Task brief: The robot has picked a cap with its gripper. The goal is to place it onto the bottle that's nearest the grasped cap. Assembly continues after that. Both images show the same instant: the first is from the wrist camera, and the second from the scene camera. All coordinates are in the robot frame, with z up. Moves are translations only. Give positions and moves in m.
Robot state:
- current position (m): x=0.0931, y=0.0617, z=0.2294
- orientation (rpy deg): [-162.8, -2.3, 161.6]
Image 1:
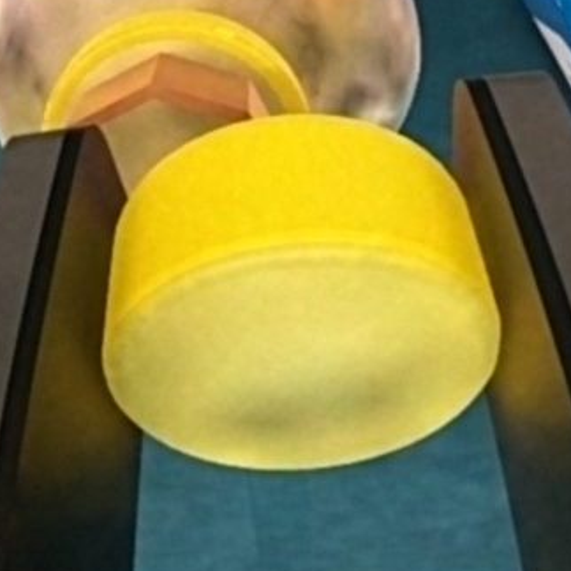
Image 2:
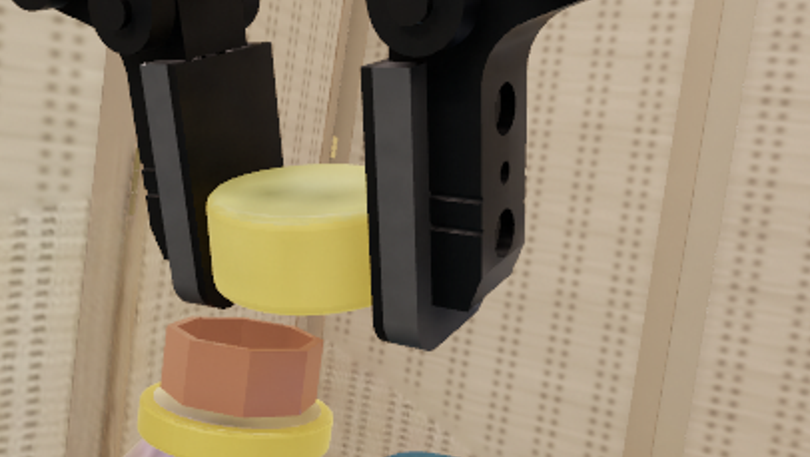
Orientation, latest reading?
[-162.8, -2.3, 161.6]
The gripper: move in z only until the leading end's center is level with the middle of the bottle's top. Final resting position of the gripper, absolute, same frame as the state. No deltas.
x=0.0931, y=0.0617, z=0.2188
